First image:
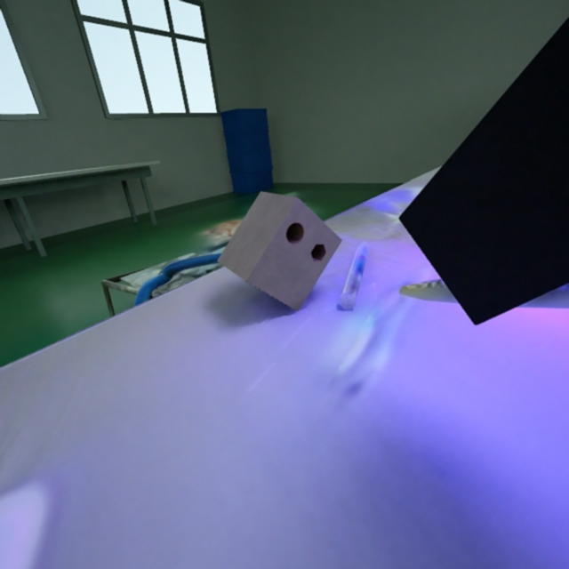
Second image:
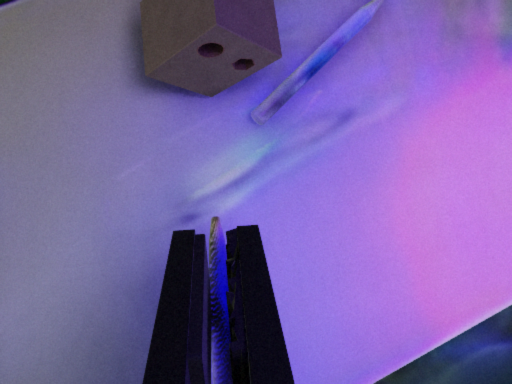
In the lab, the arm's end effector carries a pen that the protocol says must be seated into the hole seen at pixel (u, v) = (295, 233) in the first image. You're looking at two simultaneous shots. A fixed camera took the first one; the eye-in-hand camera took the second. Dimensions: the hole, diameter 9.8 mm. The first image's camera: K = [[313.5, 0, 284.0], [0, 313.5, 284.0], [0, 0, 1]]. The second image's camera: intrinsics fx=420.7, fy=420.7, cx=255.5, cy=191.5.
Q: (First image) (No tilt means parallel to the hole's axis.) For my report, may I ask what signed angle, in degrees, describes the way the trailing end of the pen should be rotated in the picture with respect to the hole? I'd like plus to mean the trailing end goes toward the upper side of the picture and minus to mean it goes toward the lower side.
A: -18°

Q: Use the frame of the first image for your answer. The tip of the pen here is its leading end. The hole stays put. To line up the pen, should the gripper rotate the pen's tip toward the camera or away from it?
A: Rotate the tip 12° toward the camera.

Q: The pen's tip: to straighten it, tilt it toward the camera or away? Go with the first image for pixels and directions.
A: Toward, by 12°.

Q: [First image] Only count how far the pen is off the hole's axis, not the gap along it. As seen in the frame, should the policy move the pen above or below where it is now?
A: Above

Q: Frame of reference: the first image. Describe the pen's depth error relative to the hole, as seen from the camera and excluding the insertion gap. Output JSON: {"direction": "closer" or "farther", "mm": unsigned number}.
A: {"direction": "closer", "mm": 2.0}
